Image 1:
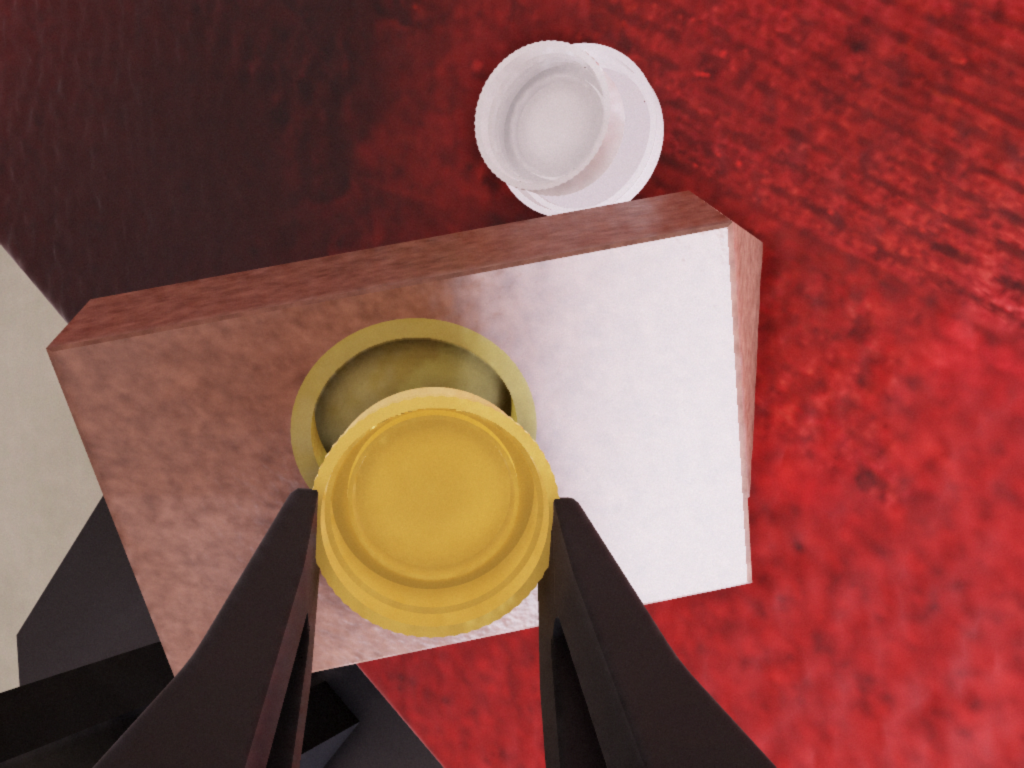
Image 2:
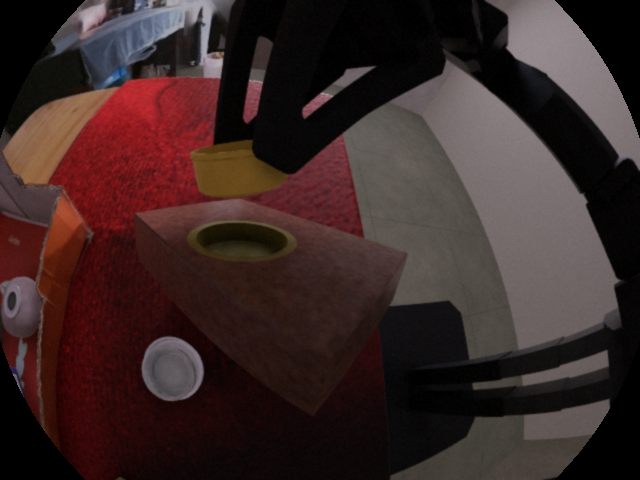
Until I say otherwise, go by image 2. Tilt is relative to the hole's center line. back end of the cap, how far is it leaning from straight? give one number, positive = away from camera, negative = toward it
-7.7°
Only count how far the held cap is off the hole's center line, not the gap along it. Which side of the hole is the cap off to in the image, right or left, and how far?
Left, 1 mm
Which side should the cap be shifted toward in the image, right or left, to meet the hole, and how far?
Right, 1 mm
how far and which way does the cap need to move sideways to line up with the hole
1 mm right
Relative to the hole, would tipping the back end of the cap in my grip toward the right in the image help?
Yes
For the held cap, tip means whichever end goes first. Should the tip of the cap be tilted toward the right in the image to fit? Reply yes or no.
no
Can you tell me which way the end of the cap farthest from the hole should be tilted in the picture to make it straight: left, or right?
Right
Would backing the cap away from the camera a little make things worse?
Yes
